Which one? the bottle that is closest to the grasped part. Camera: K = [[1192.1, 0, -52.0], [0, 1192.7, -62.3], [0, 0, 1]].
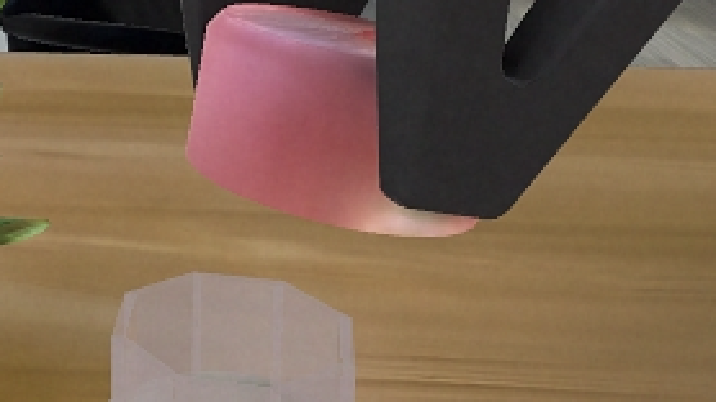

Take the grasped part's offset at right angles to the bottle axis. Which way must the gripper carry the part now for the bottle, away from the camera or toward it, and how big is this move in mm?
Toward the camera, 9.6 mm.
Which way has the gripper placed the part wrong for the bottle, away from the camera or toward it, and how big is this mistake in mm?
Away from the camera, 9.6 mm.
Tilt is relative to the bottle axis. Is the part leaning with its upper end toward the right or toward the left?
Its upper end is leaning toward the right.
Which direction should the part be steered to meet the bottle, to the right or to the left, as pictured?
It should be steered to the left.
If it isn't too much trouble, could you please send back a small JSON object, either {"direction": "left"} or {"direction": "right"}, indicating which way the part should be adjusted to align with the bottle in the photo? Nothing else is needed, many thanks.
{"direction": "left"}
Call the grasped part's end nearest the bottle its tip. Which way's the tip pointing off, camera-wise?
Toward the camera.
